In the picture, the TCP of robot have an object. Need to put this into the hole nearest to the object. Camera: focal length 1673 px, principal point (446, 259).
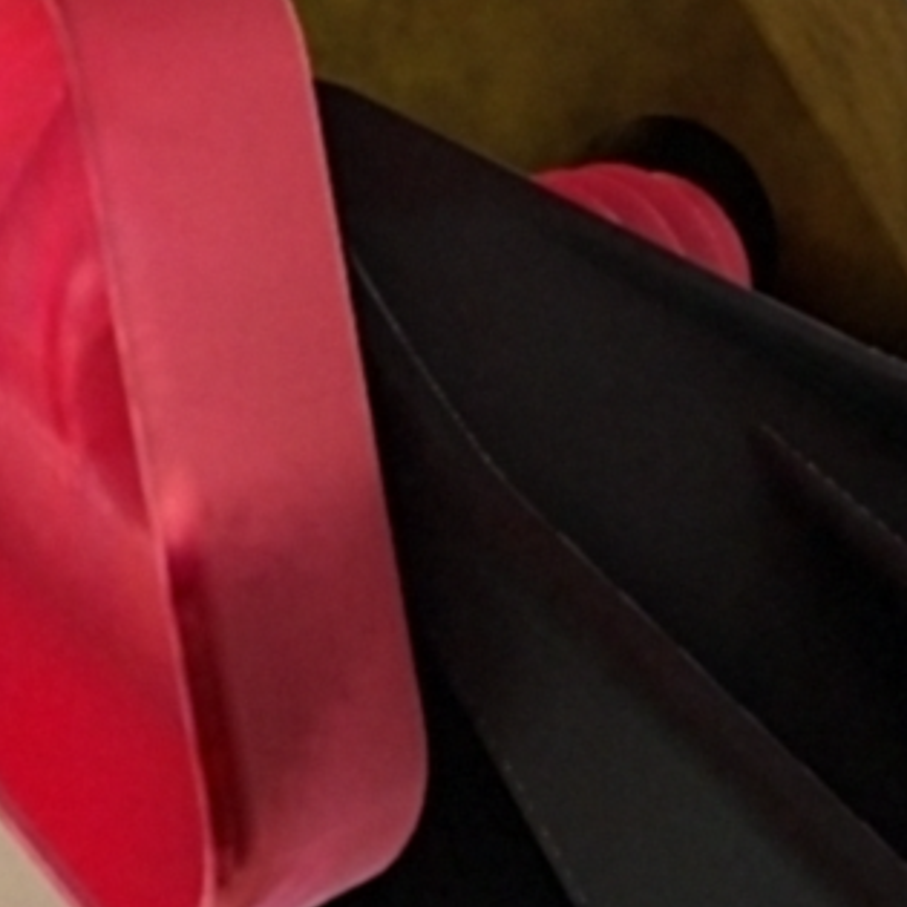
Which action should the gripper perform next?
Tilt the object's rear end 4 deg toward the bottom of the picture and 10 deg toward the viewer, pivoting on its leading end. Move the object 2.9 mm toward the top of the picture and 1.7 mm away from the viewer. Then slide it straight in.
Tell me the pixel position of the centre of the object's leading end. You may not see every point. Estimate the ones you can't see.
(672, 278)
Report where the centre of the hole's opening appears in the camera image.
(660, 239)
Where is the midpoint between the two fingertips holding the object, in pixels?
(187, 184)
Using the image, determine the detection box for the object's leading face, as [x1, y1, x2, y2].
[591, 170, 761, 384]
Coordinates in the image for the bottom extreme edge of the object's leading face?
(704, 382)
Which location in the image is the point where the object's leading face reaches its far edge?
(596, 305)
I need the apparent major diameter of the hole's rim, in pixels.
251 px
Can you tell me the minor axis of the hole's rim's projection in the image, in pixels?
219 px
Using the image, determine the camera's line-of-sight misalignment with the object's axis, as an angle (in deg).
40 deg
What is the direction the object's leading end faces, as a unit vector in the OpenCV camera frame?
[0.72, -0.15, 0.68]
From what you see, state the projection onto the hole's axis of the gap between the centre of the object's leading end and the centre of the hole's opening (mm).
3.3 mm
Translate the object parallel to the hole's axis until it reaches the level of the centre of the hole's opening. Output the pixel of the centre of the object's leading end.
(693, 270)
